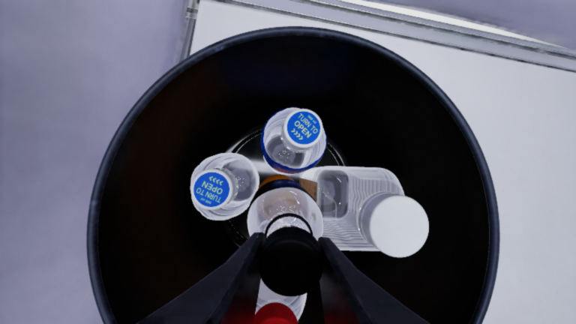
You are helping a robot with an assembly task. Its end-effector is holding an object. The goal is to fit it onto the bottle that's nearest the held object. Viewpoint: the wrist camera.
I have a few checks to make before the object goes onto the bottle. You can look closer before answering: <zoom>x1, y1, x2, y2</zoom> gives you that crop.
<zoom>200, 170, 330, 300</zoom>
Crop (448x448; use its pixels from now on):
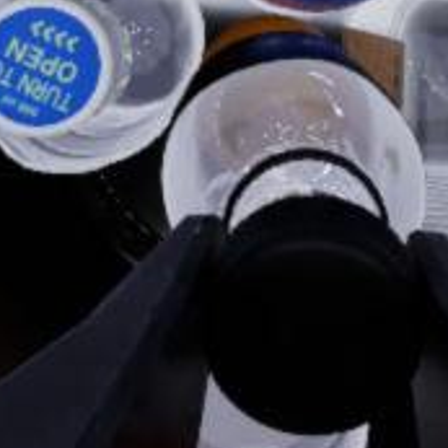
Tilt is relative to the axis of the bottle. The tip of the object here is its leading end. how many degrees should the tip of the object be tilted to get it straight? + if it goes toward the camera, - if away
-11°
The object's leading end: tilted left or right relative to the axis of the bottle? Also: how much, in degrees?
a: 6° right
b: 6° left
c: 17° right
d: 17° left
a
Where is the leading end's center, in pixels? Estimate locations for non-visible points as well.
(312, 290)
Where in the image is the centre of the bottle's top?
(309, 256)
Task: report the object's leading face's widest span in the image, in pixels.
207 px
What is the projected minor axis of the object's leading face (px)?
189 px
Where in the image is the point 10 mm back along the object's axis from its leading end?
(312, 334)
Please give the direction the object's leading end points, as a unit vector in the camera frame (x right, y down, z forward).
[0.02, -0.17, 0.99]
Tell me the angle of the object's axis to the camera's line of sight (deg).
32°
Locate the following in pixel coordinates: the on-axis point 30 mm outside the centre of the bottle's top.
(325, 332)
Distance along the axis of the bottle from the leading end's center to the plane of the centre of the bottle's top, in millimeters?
15.7 mm
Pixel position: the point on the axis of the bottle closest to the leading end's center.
(316, 291)
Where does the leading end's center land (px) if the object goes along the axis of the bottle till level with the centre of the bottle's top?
(306, 255)
